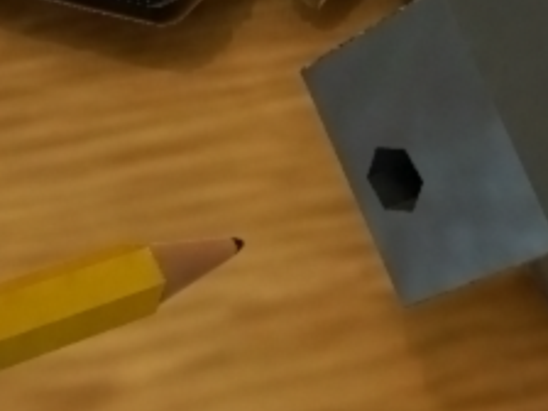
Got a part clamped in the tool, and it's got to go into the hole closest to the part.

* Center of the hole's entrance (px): (394, 179)
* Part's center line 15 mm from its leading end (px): (134, 279)
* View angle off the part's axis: 47.6 degrees
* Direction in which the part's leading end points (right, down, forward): [0.73, -0.17, 0.67]
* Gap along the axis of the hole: 25.9 mm
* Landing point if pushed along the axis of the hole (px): (404, 181)

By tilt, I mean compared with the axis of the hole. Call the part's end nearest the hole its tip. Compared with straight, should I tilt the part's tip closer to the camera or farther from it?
Closer to the camera.

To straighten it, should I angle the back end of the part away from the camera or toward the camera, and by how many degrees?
Away from the camera, 3.0 degrees

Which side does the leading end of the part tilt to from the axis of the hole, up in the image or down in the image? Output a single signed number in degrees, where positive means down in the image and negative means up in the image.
+1.2

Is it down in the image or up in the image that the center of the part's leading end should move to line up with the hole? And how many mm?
0.6 mm up

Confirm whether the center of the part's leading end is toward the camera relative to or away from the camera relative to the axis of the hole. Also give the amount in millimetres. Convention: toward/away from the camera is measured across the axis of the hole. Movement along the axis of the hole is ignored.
1.4 mm toward
